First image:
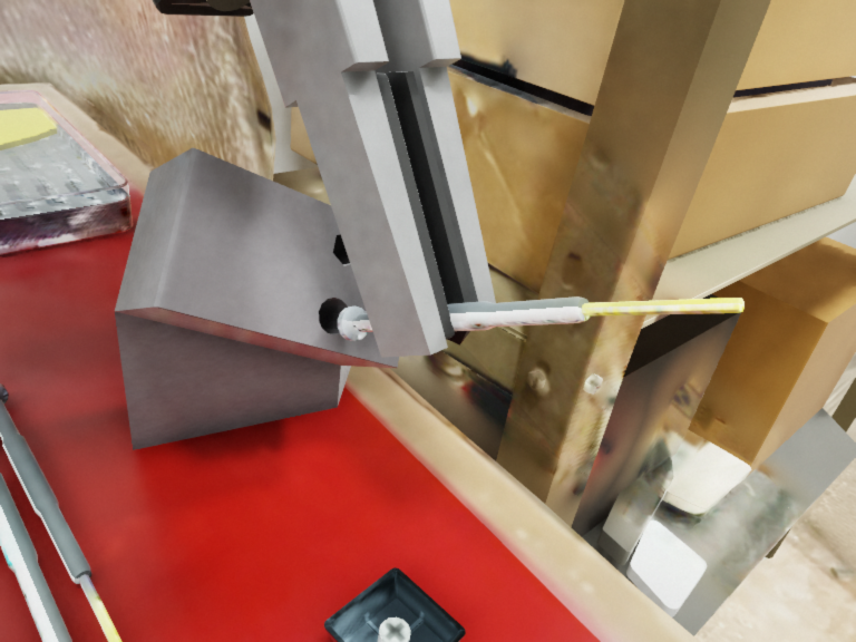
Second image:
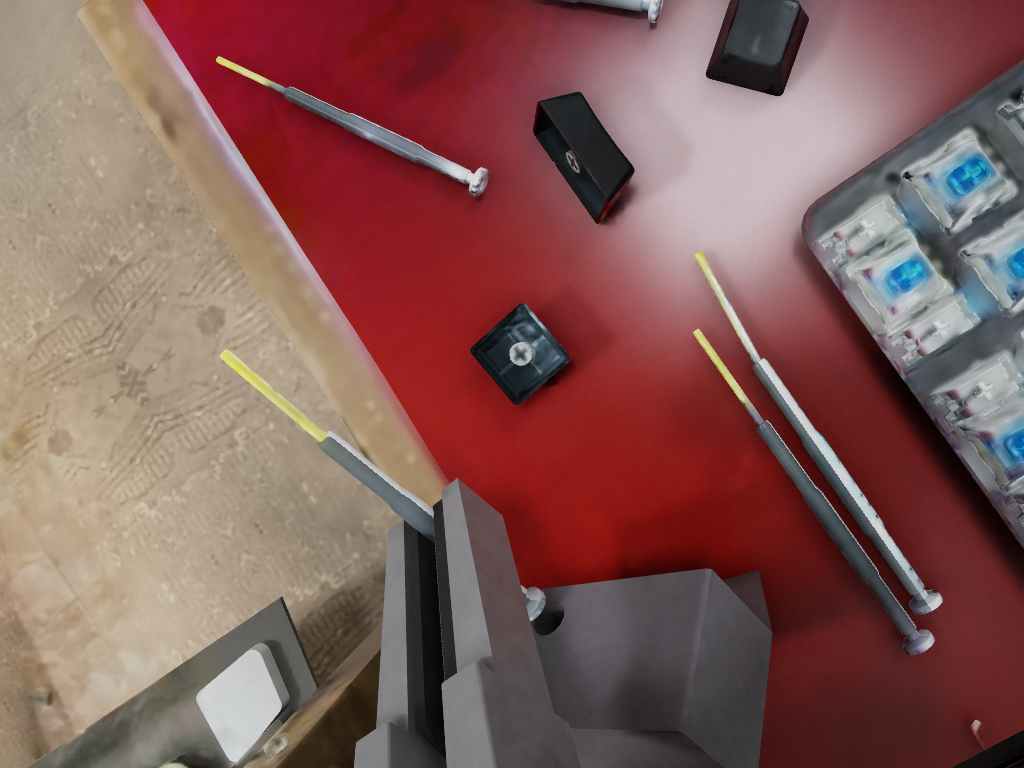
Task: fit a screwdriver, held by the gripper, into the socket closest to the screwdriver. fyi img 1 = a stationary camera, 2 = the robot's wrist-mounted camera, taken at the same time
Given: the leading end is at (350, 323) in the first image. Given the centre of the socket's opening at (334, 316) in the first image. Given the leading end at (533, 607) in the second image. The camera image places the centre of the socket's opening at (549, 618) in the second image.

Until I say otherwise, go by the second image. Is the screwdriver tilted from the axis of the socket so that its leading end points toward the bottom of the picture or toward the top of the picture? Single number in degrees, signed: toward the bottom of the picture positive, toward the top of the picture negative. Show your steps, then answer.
Leading end at (533, 607)
50 mm back along its center line: (357, 464)
If it were straight, that would be at (361, 460)
The difference has a component of 5.4 px toward the bottom of the picture
At about 5.74 px/mm, that's 5.4 / 5.74 = 0.9 mm
Its back end leans asin(0.9 / 50) = 1° that way, so its leading end points toward the top of the picture
=> -1

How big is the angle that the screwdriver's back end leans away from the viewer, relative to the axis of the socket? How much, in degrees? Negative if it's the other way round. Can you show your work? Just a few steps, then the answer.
If it were straight, the screwdriver would be seen about 52° from end-on
It's seen about 52° from end-on
Its back end leans 52 - 52 = 0°
=> 0

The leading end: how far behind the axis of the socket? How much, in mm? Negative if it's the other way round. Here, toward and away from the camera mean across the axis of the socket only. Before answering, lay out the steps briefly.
The second image: leading end at (533, 607), socket at (549, 618)
The first image: leading end at (350, 323), socket at (334, 316)
Let g be the gap along the axis, d the offset away from the second image's camera, and s the offset downward in the second image
s ≈ 0.4 mm
In the second image it looks 3.8 mm out along the axis: 0.78 g + 0.63 d = 3.8
In the first image it looks 1.7 mm across the axis (down is positive): 0.75 d - 0.66 s = 1.7
Solving: g = 2.8 mm, d = 2.6 mm
=> +2.6
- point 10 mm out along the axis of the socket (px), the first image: (362, 314)
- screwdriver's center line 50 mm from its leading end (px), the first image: (540, 313)
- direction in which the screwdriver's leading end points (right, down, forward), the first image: [-0.67, 0.03, 0.74]
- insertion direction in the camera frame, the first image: [-0.66, 0.02, 0.75]
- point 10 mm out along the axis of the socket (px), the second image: (518, 592)
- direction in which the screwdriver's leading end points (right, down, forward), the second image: [0.64, 0.63, 0.44]
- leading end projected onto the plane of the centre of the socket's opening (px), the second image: (541, 614)
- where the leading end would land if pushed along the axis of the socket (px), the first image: (343, 323)
